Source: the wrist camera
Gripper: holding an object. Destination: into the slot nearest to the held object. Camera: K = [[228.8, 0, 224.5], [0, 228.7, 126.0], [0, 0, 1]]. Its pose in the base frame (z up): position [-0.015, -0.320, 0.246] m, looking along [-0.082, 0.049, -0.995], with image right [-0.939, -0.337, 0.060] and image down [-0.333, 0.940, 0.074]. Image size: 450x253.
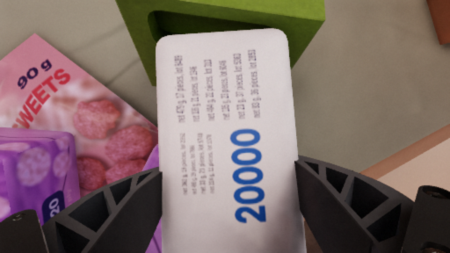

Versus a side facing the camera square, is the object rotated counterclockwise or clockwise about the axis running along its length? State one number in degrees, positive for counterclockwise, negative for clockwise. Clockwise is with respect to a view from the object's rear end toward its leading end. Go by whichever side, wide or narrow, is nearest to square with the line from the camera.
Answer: 0
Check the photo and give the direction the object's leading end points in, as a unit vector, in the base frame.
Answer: [0.38, -0.91, -0.17]
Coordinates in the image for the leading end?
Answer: [221, 38]
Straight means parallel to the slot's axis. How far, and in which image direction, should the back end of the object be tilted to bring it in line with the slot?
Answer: 9° to the left
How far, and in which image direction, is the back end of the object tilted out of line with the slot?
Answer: 9° to the right
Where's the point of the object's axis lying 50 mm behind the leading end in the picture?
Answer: [226, 130]
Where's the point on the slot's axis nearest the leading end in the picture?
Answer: [211, 45]
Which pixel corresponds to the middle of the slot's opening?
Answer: [212, 37]
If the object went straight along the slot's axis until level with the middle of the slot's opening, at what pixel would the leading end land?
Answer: [221, 30]
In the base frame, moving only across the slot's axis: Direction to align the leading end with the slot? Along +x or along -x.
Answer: +x
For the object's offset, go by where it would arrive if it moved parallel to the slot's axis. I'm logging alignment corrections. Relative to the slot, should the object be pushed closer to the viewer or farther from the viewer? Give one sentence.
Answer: It should be pushed farther from the viewer.
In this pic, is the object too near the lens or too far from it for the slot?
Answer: Too near
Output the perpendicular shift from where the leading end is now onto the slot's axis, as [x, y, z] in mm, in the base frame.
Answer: [4.4, 3.6, -6.0]
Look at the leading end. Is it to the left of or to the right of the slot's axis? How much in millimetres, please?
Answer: right, 5.0 mm
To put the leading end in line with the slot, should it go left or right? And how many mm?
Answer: left, 5.0 mm
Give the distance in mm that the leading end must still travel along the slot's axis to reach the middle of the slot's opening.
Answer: 5.4 mm
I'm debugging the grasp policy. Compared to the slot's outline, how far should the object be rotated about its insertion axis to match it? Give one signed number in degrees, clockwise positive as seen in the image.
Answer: 7°
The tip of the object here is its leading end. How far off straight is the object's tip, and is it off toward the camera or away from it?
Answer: 12°, toward the camera
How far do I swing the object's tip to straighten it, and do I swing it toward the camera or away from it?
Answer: 12°, away from the camera
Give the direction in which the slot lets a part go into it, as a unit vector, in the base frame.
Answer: [0.21, -0.90, -0.38]
